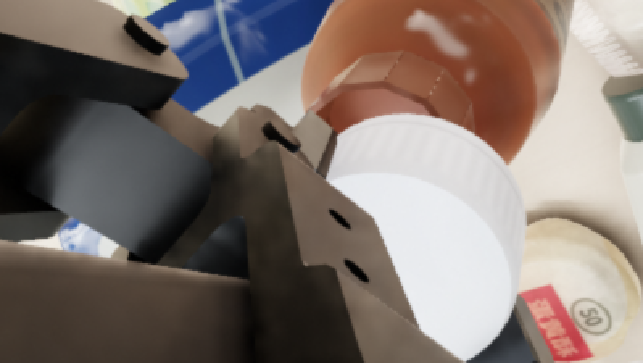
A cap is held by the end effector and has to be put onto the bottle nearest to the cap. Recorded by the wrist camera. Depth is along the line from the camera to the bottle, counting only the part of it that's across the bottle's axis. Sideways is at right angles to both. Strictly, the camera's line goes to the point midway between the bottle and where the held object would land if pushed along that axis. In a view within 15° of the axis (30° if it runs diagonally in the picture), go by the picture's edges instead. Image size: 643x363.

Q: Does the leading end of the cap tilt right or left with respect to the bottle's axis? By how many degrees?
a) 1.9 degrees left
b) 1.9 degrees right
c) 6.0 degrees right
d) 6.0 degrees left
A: a
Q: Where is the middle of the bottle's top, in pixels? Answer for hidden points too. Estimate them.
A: x=377, y=162
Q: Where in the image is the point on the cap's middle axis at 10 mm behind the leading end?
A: x=403, y=243
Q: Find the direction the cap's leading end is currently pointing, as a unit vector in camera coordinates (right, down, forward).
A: [0.21, -0.49, 0.84]
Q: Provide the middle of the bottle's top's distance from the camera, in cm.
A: 15.4 cm
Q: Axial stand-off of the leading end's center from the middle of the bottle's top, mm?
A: 15.5 mm
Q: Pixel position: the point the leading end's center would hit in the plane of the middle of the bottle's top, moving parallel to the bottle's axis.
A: x=432, y=173
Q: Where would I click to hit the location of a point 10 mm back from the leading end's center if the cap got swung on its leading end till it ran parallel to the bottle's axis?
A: x=400, y=243
